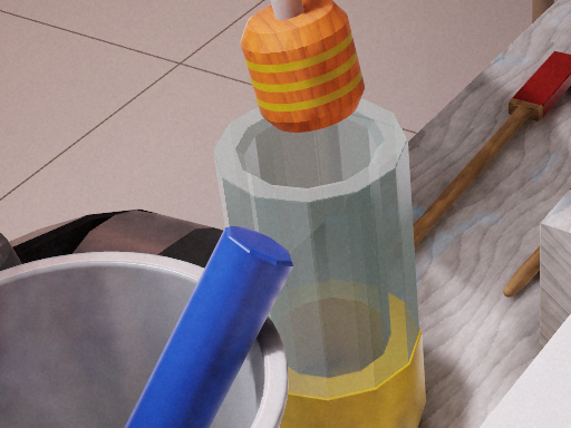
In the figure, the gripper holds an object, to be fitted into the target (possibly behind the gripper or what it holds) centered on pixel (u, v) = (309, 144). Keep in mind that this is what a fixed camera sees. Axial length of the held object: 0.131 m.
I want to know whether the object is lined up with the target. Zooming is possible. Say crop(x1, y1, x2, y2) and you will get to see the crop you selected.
crop(170, 0, 450, 280)
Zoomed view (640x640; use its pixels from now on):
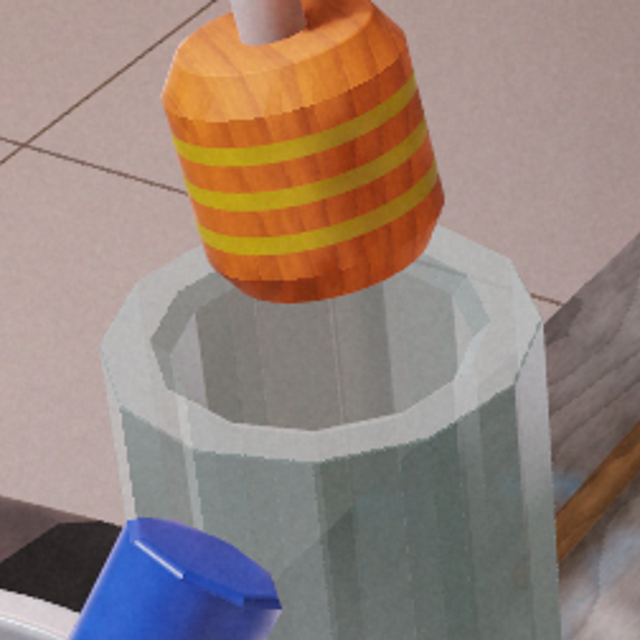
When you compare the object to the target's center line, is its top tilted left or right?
Left
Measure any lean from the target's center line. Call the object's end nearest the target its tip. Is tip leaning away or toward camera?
toward
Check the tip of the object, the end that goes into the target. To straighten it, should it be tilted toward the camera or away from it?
Away from it
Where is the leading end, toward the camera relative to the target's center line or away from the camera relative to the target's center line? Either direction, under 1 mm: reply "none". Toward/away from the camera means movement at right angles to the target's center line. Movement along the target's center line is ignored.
Away
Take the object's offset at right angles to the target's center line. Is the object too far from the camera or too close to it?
Too far from the camera, by 4 mm.
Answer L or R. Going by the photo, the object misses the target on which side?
R
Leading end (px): (333, 258)
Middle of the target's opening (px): (319, 331)
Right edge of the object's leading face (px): (438, 232)
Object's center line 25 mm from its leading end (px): (275, 40)
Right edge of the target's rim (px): (483, 313)
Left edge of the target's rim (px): (155, 348)
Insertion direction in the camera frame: [0.10, 0.80, 0.59]
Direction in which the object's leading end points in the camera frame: [0.25, 0.86, 0.45]
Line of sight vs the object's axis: 67 degrees
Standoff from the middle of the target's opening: 6 mm
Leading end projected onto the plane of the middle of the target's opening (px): (338, 308)
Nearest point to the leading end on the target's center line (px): (313, 280)
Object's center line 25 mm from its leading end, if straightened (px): (312, 50)
